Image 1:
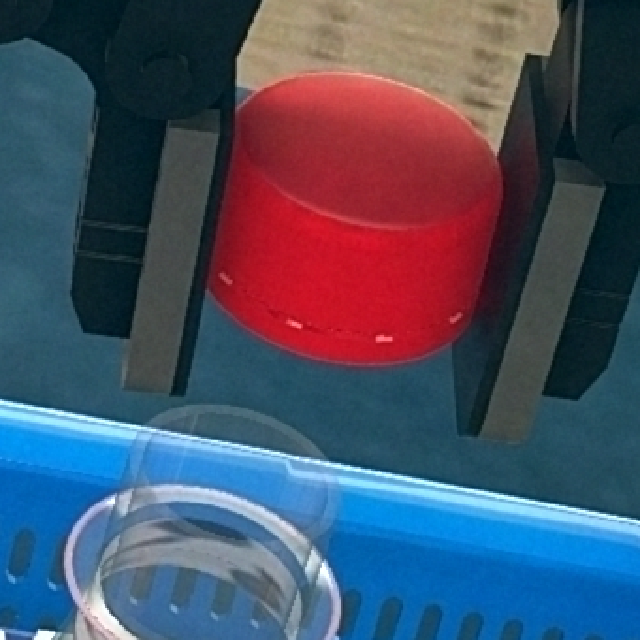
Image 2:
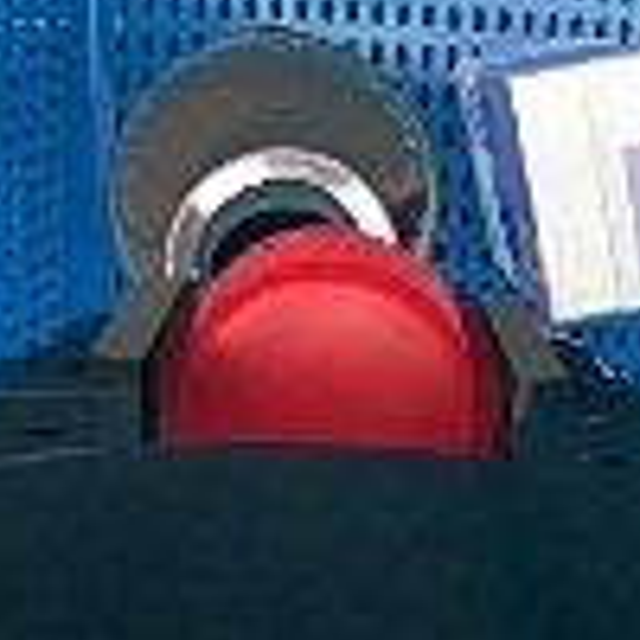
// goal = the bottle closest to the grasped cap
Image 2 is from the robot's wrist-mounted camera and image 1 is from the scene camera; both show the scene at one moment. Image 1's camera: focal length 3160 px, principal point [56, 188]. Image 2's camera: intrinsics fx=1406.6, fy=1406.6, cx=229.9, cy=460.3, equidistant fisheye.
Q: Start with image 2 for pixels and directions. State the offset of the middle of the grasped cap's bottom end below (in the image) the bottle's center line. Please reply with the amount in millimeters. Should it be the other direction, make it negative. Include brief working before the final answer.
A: Leading end at [327, 364], bottle at [285, 289]
Gap along the axis ≈ 31.9 mm
Pushed straight on, it lands at [313, 301]
Its miss has a component of 12.0 px down in the image
Scale that way ≈ 7.47 px/mm
Offset = 12.0 / 7.47 = 1.6 mm
Final answer: +1.6

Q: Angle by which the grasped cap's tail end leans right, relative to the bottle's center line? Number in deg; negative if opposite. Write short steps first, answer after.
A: Leading end at [327, 364]
10 mm back along its center line: [327, 391]
If it were straight, that would be at [332, 389]
The difference has a component of 5.5 px left
At about 9.76 px/mm, that's 5.5 / 9.76 = 0.6 mm
Its tail end leans asin(0.6 / 10) = 3° that way, so its leading end points right
Final answer: -3

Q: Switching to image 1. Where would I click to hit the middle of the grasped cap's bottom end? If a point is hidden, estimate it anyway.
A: [336, 272]

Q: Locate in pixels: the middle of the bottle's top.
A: [235, 475]

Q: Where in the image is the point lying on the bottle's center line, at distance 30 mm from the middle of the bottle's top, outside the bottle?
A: [298, 271]

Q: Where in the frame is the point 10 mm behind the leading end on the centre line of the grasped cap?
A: [354, 199]

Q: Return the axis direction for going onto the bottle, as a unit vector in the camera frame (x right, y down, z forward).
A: [-0.19, 0.79, 0.58]

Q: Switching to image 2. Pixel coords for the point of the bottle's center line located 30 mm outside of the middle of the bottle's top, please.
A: [293, 345]

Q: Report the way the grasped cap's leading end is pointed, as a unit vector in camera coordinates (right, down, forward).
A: [0.07, -0.35, 0.94]

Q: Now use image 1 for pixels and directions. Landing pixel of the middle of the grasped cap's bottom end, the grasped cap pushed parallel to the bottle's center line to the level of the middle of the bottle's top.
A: [267, 490]

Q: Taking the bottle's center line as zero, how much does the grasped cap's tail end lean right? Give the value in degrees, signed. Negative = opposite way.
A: -3

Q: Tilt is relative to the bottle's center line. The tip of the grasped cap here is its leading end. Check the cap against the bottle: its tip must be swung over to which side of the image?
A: Left
